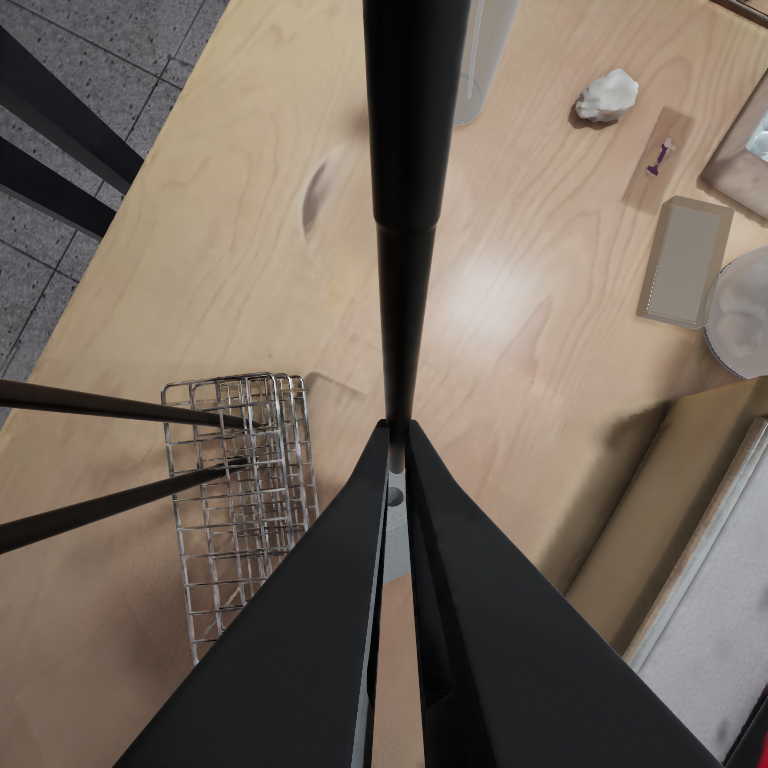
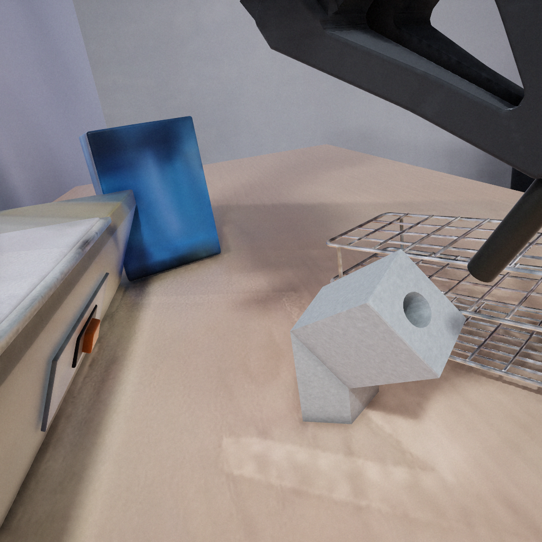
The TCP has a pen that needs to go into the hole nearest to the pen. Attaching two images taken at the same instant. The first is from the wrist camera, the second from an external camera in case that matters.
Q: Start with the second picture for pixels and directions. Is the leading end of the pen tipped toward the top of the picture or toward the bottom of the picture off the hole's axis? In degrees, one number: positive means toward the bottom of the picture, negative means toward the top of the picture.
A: 26

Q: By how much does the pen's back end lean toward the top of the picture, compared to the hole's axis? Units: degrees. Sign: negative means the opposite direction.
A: 26
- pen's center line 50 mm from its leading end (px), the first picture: (399,415)
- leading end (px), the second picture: (479,272)
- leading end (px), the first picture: (396,465)
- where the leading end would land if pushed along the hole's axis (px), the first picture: (395,504)
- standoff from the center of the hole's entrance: 27 mm
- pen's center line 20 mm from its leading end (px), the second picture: (527,215)
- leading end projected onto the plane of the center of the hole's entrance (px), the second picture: (407,297)
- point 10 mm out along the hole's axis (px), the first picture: (392,482)
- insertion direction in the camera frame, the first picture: [0.01, 0.86, 0.51]
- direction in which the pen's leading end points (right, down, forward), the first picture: [0.02, 0.54, 0.84]
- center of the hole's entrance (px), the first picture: (392,496)

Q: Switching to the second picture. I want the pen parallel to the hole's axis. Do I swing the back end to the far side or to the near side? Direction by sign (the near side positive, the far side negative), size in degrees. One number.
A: -4

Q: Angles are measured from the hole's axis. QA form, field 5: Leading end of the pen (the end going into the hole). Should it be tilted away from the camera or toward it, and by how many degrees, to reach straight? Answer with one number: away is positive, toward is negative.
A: -4°
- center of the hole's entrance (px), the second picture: (417,309)

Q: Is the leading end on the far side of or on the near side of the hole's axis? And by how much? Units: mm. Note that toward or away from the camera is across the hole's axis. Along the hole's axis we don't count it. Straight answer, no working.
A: near side, 3 mm

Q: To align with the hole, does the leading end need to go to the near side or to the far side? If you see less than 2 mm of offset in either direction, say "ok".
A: far side
